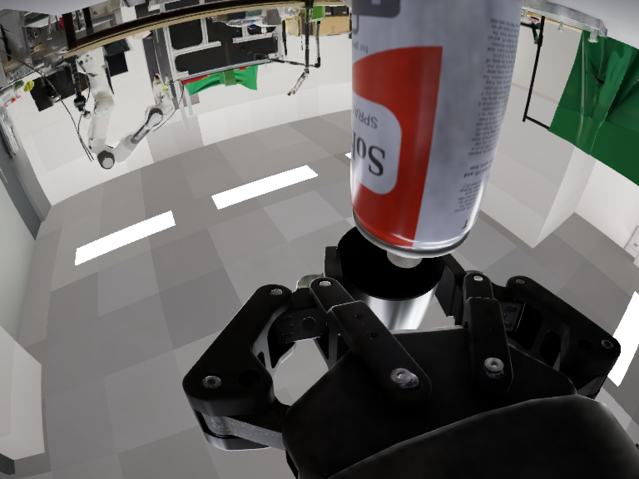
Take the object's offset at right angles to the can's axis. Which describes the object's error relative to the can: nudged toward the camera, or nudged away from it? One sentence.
It's nudged away from the camera.

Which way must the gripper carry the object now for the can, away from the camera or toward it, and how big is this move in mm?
Toward the camera, 2.0 mm.

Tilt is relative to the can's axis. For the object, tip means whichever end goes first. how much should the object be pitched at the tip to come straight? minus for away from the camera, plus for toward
-2°

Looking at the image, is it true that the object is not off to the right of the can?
Yes

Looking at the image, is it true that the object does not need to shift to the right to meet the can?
No

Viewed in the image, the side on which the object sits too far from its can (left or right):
Left
